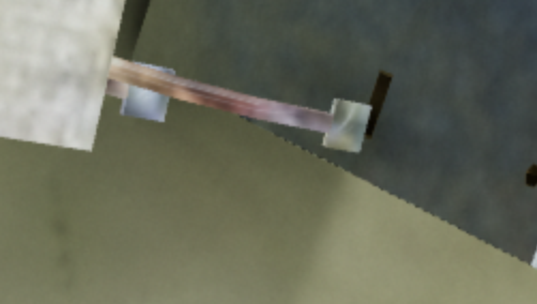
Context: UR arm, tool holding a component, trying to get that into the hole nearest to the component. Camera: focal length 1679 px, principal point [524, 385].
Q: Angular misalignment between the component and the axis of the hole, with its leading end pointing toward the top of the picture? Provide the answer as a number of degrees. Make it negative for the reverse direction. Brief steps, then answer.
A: Leading end at [364, 129]
50 mm back along its center line: [49, 62]
If it were straight, that would be at [57, 33]
The difference has a component of 30.5 px toward the bottom of the picture
At about 7.91 px/mm, that's 30.5 / 7.91 = 3.9 mm
Its rear end leans asin(3.9 / 50) = 4° that way, so its leading end points toward the top of the picture
Answer: 4
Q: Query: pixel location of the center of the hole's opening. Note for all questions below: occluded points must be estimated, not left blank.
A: [375, 105]
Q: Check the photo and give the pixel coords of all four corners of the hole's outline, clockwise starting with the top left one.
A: [380, 72], [391, 77], [371, 137], [359, 131]
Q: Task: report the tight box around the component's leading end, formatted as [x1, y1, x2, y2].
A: [355, 105, 372, 153]
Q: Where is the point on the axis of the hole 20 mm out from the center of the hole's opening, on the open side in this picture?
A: [264, 68]
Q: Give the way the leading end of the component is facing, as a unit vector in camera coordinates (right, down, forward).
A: [0.74, 0.07, 0.67]
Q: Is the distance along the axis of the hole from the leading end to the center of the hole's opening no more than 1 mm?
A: Yes
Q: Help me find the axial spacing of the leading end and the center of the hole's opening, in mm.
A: 0.9 mm
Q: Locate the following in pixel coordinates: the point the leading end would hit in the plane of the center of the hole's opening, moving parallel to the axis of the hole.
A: [368, 130]
